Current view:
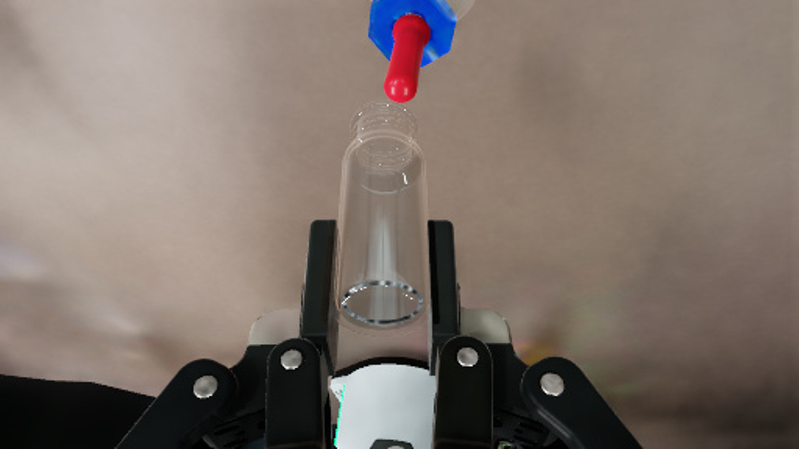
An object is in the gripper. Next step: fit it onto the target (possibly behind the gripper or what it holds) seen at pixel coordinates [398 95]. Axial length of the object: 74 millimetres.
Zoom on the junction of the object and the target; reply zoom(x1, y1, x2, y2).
zoom(300, 40, 470, 210)
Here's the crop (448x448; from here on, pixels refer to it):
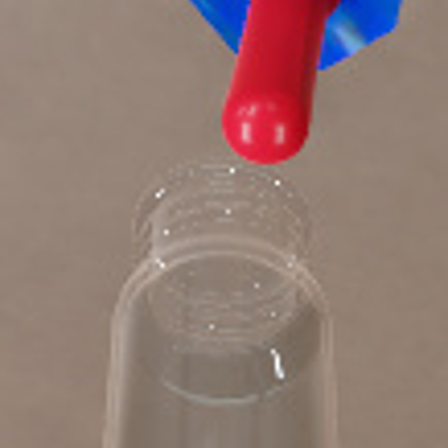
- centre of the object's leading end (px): [223, 224]
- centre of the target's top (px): [261, 143]
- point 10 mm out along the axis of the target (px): [252, 189]
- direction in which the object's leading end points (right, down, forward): [-0.01, -0.78, 0.62]
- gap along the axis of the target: 0.0213 m
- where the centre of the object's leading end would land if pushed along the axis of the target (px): [245, 124]

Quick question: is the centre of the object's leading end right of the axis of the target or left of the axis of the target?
left

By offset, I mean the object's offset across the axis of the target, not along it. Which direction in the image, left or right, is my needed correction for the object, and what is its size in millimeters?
Right, 2.8 mm

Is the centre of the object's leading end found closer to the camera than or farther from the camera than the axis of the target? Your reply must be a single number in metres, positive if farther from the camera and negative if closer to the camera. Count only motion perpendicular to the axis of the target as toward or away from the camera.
-0.0026

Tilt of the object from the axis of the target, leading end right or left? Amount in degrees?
8° left
